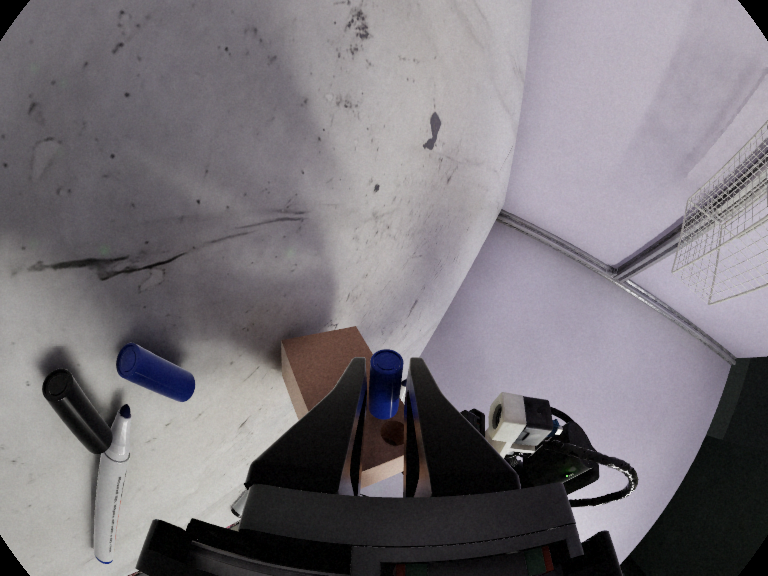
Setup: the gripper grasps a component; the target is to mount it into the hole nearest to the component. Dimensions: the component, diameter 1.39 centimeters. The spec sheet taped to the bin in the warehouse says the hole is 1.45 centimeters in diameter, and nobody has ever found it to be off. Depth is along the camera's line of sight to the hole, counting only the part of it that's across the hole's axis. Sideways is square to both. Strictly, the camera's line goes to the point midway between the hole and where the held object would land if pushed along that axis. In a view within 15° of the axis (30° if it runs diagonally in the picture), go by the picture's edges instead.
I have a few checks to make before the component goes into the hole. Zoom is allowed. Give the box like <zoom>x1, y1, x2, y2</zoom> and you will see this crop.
<zoom>320, 350, 460, 490</zoom>
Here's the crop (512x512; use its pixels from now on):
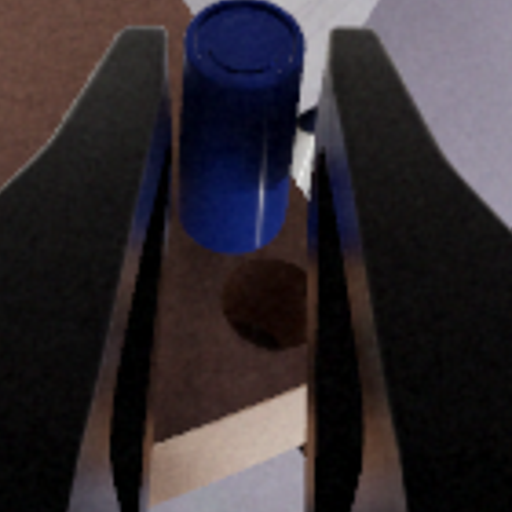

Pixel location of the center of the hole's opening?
x=273, y=303

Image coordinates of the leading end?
x=231, y=207

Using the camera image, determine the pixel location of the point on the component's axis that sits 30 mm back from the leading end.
x=243, y=63

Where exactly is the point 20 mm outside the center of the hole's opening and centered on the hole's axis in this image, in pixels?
x=313, y=231

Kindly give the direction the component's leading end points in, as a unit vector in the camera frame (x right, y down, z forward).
[-0.04, 0.80, 0.60]

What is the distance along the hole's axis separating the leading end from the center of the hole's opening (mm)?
15.4 mm

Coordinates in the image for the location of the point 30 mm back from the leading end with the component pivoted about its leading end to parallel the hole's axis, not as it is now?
x=292, y=65

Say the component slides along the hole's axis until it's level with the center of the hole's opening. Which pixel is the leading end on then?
x=207, y=264

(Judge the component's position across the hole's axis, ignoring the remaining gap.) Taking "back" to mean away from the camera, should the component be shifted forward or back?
forward

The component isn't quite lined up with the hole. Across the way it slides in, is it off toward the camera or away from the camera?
away

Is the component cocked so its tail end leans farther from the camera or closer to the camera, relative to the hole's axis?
Closer

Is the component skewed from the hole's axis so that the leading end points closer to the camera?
No

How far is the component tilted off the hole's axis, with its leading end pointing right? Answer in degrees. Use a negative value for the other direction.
9

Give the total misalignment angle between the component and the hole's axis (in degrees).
10 degrees
